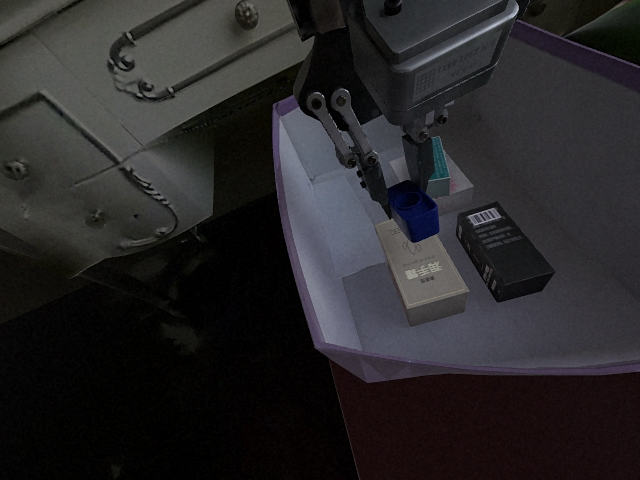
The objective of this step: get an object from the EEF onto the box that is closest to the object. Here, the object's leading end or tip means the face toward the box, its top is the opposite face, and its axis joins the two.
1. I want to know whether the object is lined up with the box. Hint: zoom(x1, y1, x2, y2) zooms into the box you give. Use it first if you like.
zoom(340, 180, 520, 360)
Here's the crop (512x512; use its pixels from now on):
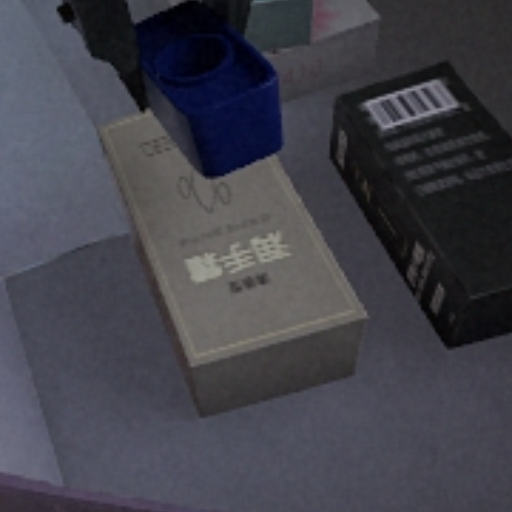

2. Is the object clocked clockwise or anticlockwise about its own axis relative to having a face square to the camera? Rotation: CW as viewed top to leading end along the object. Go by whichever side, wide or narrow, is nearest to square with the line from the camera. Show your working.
Across its leading end, its midline runs from (169, 138) to (247, 104)
Square to the camera, that would run from (166, 131) to (252, 111)
So it's rolled about 17° anticlockwise
=> anticlockwise

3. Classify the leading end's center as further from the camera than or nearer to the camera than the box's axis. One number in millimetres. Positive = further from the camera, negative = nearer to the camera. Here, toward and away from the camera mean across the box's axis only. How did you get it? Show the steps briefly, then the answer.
Leading end at (208, 121), box at (213, 206)
Gap along the axis ≈ 38.1 mm
Pushed straight on, it lands at (215, 195)
Its miss has a component of 11.3 px further from the camera
Scale that way ≈ 2.66 px/mm
Offset = 11.3 / 2.66 = 4.2 mm
=> 4.2

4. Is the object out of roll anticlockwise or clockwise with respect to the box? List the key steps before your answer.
Across its leading end, its midline runs from (169, 138) to (247, 104)
Matched to the box, that would run from (168, 136) to (249, 106)
So it's rolled about 6° anticlockwise
=> anticlockwise

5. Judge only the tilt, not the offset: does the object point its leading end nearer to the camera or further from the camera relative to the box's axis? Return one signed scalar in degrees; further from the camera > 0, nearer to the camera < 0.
-11

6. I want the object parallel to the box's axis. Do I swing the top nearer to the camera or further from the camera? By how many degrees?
nearer, 11°

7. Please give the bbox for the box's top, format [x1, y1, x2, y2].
[96, 78, 367, 365]

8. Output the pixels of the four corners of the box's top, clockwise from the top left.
(96, 124), (233, 78), (367, 315), (187, 365)

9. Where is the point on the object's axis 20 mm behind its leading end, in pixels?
(195, 66)

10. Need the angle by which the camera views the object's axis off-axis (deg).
49°

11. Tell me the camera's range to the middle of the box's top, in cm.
25.7 cm
